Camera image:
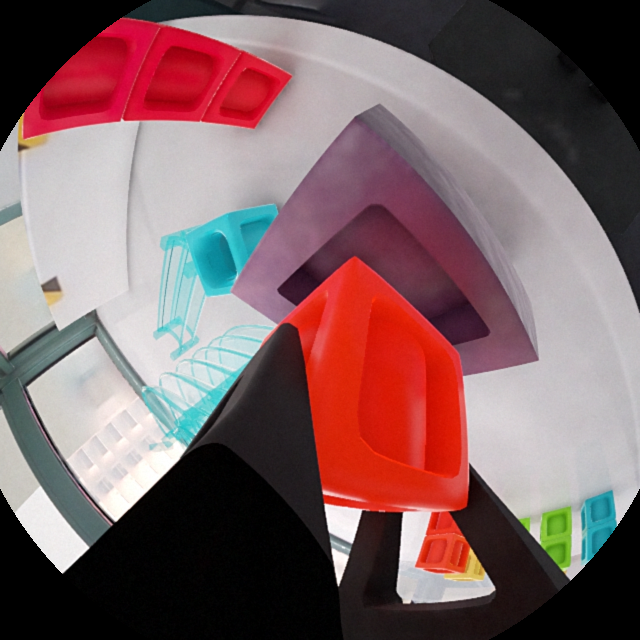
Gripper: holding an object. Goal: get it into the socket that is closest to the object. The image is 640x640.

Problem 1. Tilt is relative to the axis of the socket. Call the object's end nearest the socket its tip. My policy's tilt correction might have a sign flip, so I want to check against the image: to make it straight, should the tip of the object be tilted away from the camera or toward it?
The tip should be tilted toward the camera.
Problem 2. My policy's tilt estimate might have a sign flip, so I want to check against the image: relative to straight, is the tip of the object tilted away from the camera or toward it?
The tip is tilted away from the camera.
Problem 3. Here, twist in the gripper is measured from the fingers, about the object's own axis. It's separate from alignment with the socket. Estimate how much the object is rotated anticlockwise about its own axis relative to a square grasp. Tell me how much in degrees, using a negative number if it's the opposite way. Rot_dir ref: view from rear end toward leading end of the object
-1
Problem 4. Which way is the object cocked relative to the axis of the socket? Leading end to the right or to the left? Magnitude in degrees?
Left, 8 degrees
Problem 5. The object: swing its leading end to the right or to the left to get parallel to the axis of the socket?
Right
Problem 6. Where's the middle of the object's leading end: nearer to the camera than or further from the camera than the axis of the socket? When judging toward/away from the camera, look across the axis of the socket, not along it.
Further
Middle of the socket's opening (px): (378, 310)
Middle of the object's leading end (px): (359, 344)
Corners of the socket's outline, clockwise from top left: (274, 290), (376, 198), (493, 334), (376, 363)
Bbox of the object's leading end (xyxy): [264, 251, 460, 394]
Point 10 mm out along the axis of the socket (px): (369, 339)
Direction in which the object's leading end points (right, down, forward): [0.22, -0.70, 0.68]
